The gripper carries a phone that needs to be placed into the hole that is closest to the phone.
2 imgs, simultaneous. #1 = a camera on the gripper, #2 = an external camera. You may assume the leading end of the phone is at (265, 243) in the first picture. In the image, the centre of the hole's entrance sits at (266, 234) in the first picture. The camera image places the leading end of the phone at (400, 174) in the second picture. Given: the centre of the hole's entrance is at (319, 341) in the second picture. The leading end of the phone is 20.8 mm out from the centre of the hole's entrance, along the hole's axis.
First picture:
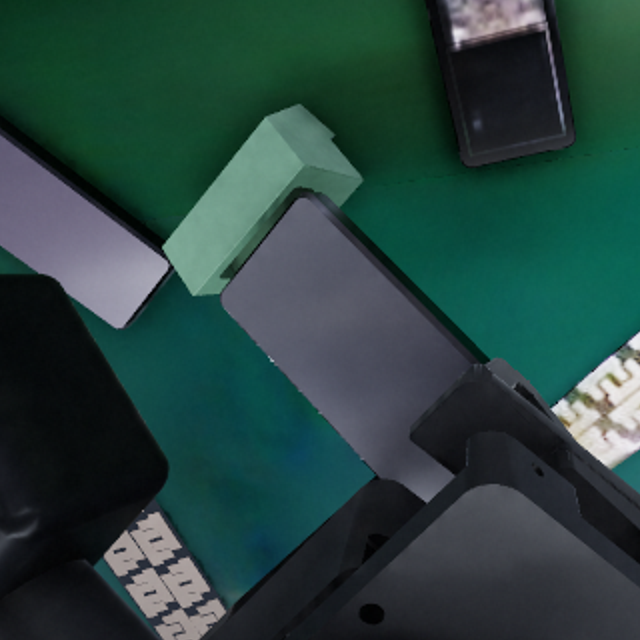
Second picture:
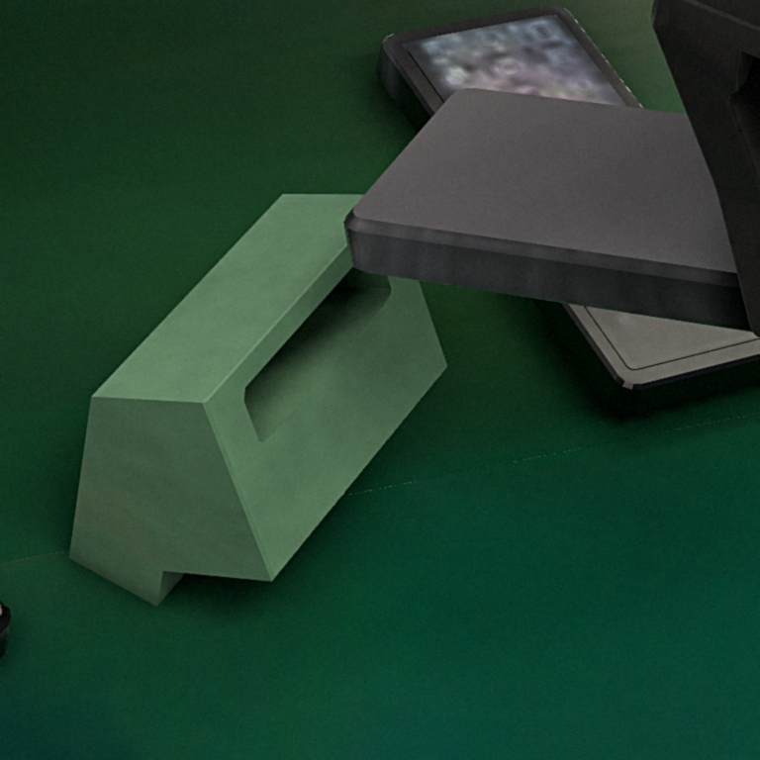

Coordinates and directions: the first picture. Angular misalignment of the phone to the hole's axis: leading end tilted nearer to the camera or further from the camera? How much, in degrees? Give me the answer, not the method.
nearer, 7°
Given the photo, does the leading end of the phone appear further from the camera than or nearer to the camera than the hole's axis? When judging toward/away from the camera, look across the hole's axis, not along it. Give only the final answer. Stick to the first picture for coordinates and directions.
nearer
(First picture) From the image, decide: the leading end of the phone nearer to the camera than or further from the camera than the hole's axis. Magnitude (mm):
nearer, 33.2 mm
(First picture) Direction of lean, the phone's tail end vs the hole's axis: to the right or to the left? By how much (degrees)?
right, 7°
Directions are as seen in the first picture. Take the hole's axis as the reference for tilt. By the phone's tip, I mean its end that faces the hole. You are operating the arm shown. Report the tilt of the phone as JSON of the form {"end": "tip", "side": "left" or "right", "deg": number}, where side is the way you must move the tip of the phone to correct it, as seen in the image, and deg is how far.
{"end": "tip", "side": "right", "deg": 7}
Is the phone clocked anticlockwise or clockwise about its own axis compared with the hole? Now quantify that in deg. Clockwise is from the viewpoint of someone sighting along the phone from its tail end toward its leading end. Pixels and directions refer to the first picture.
clockwise, 1°
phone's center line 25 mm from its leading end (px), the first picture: (313, 294)
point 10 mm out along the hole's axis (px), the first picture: (279, 252)
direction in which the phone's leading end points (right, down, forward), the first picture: [-0.71, -0.69, 0.17]
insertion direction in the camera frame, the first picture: [-0.62, -0.72, 0.31]
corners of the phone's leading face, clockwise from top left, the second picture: (452, 85), (459, 134), (346, 268), (337, 216)
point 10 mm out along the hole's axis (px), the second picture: (361, 343)
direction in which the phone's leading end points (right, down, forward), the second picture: [-0.89, -0.15, 0.44]
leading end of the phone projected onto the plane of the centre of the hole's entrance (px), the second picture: (312, 173)
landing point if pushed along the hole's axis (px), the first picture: (234, 200)
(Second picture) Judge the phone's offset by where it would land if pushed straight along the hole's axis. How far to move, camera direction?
3.8 mm away from the camera.
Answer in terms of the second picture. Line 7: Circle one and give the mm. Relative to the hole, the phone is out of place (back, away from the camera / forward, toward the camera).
Forward, toward the camera, 3.8 mm
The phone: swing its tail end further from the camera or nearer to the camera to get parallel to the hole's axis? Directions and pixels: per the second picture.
nearer
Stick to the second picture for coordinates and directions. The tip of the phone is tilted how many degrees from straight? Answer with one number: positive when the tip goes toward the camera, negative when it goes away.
+7°
